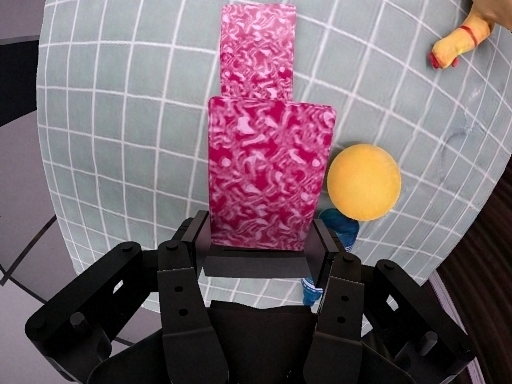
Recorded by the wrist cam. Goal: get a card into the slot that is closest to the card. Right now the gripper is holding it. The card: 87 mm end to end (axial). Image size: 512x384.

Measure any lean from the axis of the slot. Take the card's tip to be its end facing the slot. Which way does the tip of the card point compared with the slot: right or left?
Left

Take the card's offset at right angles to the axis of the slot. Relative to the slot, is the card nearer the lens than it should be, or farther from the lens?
Nearer
